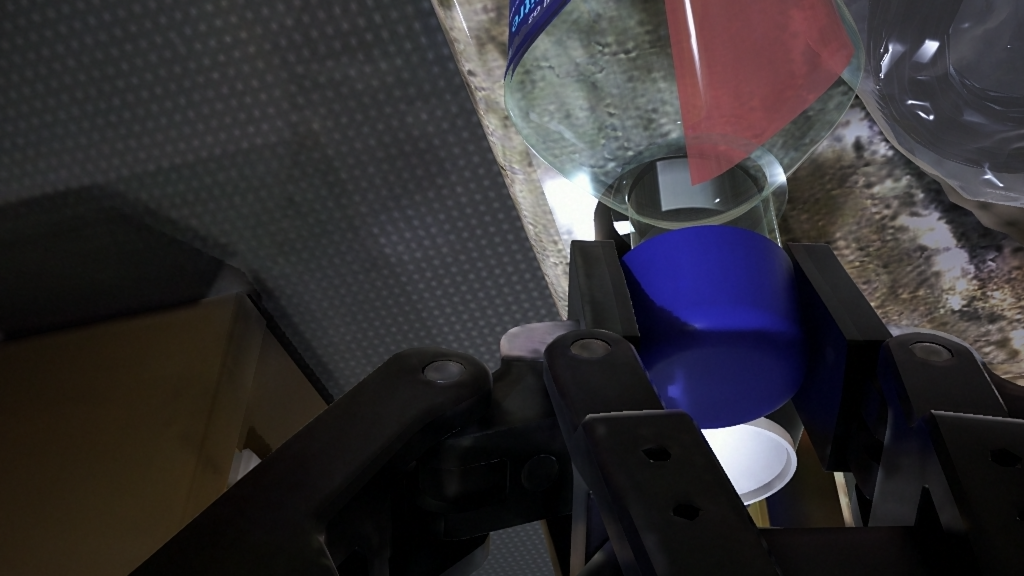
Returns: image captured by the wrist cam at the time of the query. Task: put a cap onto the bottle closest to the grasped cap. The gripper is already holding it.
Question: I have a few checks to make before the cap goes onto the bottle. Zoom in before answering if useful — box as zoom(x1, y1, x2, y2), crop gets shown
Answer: zoom(550, 130, 880, 460)
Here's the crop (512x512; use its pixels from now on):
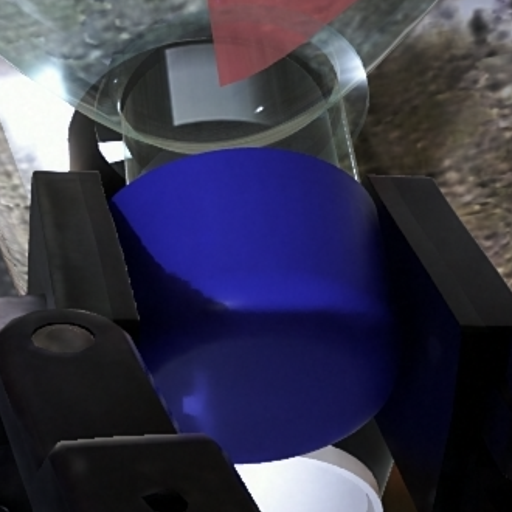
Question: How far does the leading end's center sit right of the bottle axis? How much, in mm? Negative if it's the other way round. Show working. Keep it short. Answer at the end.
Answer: Leading end at (230, 244), bottle at (243, 202)
Gap along the axis ≈ 7.2 mm
Pushed straight on, it lands at (223, 195)
Its miss has a component of 19.3 px left
Scale that way ≈ 9.2 px/mm
Offset = 19.3 / 9.2 = 2.1 mm
Final answer: -2.1
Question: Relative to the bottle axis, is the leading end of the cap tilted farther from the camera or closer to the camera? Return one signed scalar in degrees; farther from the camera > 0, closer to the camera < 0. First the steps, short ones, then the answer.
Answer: If it were straight, the cap would be seen about 50° from end-on
It's seen about 51° from end-on
Its tail end leans 51 - 50 = 1° farther from the camera, so its leading end points closer to the camera
Final answer: -1
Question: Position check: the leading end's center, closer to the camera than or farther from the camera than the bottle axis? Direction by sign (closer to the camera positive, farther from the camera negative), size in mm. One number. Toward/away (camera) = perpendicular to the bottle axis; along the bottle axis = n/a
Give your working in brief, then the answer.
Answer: Leading end at (230, 244), bottle at (243, 202)
Gap along the axis ≈ 7.2 mm
Pushed straight on, it lands at (223, 195)
Its miss has a component of 10.2 px closer to the camera
Scale that way ≈ 6.01 px/mm
Offset = 10.2 / 6.01 = 1.7 mm
Final answer: +1.7
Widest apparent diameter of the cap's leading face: 296 px
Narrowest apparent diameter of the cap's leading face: 183 px
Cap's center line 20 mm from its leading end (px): (253, 399)
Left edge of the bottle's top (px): (128, 219)
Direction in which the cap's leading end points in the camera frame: [0.00, -0.77, 0.64]
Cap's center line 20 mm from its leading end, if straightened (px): (251, 398)
